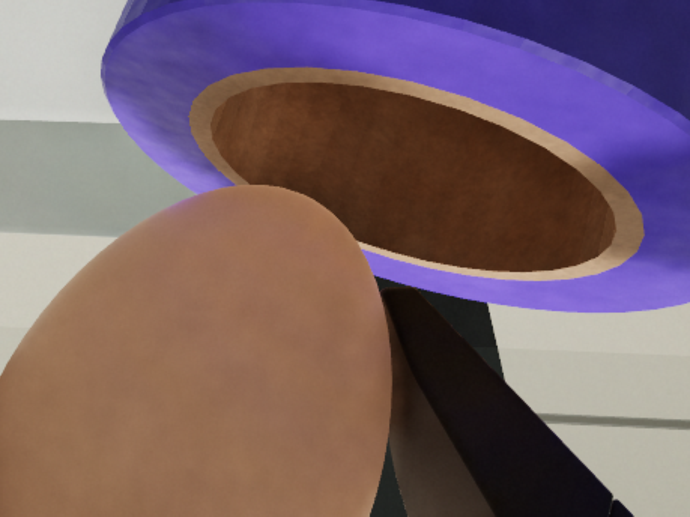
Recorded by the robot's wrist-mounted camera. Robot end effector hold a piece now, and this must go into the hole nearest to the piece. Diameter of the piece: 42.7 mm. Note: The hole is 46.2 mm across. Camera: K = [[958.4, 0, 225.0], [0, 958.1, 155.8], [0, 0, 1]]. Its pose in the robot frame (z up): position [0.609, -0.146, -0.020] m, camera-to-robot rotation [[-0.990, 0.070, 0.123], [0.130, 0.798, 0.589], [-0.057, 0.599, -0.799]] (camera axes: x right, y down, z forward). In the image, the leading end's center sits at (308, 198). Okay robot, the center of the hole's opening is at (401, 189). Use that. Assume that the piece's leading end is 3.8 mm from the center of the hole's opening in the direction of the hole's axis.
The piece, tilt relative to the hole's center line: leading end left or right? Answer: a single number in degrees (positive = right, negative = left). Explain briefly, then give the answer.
Leading end at (308, 198)
30 mm back along its center line: (186, 435)
If it were straight, that would be at (223, 452)
The difference has a component of 42.9 px left
At about 9.24 px/mm, that's 42.9 / 9.24 = 4.6 mm
Its rear end leans asin(4.6 / 30) = 9° that way, so its leading end points right
So: 9
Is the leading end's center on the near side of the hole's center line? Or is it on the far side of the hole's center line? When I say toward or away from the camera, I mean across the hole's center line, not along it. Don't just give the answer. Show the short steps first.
Leading end at (308, 198), hole at (401, 189)
Gap along the axis ≈ 3.8 mm
Pushed straight in, it lands at (318, 170)
Its miss has a component of 6.4 px to the far side
Scale that way ≈ 3.17 px/mm
Offset = 6.4 / 3.17 = 2.0 mm
So: Far side
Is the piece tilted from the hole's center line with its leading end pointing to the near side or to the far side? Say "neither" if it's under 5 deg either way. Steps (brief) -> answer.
If it were straight, the piece would be seen about 70° from end-on
It's seen about 80° from end-on
Its rear end leans 80 - 70 = 10° to the far side, so its leading end points to the near side
So: Near side
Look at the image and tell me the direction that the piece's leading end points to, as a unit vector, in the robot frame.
[-0.50, -0.53, -0.69]
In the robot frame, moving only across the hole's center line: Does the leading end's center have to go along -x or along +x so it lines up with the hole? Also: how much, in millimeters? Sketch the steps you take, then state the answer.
Move right ≈ 9.8 mm, along [-0.93, 0.28, 0.24]
Move to the far side ≈ -2.0 mm, along [0.12, 0.85, -0.52]
x: 9.8 × -0.93 + -2.0 × 0.12 = -9.4 mm
So: -x, 9.4 mm
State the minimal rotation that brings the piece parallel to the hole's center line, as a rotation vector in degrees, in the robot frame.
[7, -10, 3]
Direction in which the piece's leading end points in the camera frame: [0.46, -0.87, 0.17]
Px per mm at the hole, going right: 8.9
